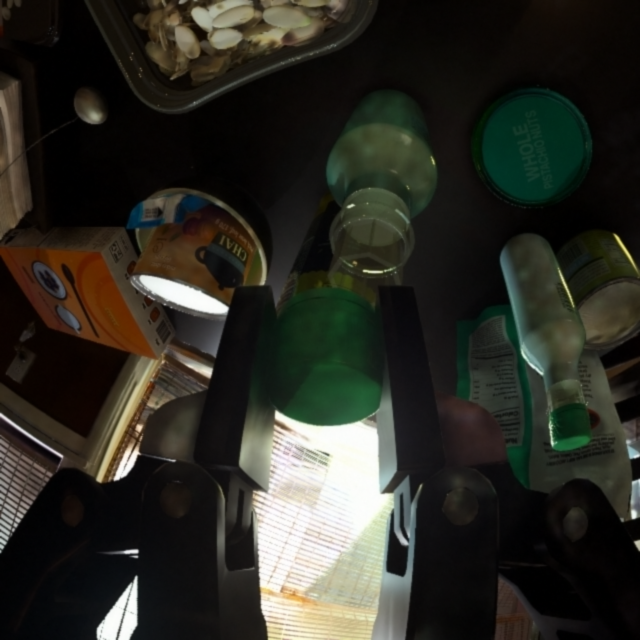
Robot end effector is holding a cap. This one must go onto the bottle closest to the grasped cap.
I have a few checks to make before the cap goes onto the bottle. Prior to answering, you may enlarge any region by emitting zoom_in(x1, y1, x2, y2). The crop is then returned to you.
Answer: zoom_in(200, 200, 420, 420)
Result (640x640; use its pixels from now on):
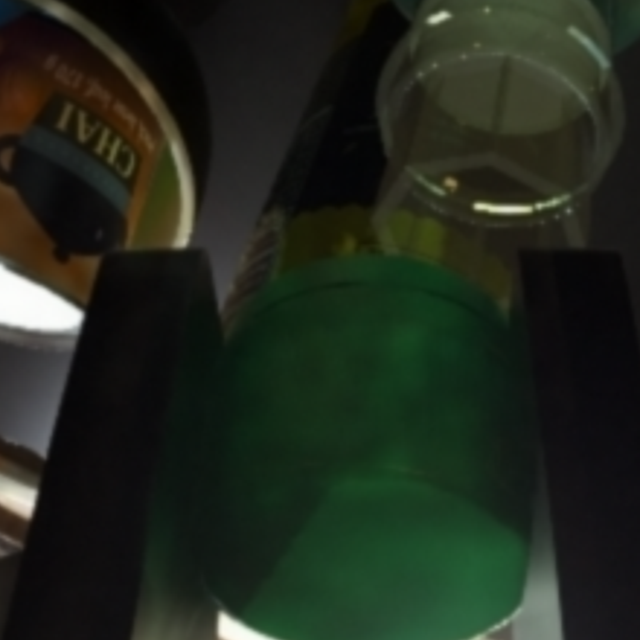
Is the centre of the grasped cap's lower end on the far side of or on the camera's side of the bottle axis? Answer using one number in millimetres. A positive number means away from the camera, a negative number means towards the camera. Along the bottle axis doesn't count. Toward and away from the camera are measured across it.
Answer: +0.8
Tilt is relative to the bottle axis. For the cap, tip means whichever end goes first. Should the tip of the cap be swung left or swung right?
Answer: It should be swung right.
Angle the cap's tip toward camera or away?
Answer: toward
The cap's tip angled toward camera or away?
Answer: away
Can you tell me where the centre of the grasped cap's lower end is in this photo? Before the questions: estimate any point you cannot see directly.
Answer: (372, 373)
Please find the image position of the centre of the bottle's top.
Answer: (479, 238)
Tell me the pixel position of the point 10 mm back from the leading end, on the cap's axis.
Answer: (368, 468)
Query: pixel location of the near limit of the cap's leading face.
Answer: (389, 252)
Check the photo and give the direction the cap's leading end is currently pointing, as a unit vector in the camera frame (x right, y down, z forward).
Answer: [0.05, -0.68, 0.73]
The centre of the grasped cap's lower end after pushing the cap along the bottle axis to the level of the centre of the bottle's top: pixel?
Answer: (409, 229)
